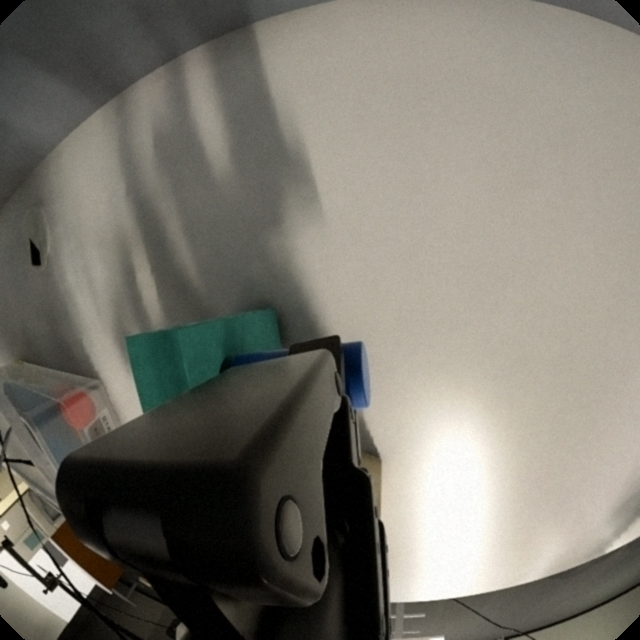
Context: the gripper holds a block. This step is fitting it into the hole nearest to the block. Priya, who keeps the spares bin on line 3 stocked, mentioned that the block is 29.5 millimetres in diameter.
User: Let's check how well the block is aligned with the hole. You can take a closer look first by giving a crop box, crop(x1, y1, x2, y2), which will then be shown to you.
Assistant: crop(180, 250, 420, 490)
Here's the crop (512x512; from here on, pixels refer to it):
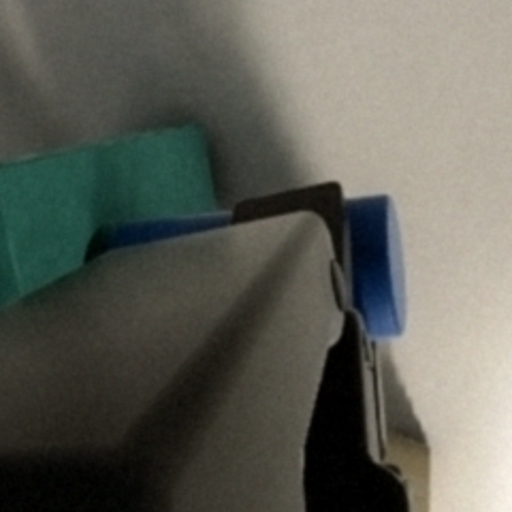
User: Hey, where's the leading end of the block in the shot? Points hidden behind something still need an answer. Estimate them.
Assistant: [134, 285]
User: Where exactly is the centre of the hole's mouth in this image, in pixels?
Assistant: [119, 286]
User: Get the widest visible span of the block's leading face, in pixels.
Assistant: 128
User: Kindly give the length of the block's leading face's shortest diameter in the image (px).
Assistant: 63
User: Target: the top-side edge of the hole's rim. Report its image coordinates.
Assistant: [115, 220]
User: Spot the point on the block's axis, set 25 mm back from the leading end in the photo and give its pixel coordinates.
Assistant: [235, 279]
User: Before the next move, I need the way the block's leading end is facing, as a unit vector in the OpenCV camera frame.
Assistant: [-0.96, 0.13, 0.24]
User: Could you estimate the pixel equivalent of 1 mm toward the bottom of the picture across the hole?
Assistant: 4.4
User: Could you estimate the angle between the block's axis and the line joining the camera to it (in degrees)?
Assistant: 61
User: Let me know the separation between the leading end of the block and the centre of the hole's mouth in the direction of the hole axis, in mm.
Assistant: 2.6
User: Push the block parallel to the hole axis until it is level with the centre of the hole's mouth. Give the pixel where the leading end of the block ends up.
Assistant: [124, 285]
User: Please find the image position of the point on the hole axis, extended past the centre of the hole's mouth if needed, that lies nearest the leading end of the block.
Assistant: [129, 286]
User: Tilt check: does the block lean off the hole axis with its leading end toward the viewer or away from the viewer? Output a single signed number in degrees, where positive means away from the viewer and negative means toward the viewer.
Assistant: 0
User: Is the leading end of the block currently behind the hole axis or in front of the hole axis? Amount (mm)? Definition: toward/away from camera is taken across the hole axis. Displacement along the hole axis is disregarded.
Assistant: 2.2 mm behind
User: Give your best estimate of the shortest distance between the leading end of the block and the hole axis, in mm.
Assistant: 2.2
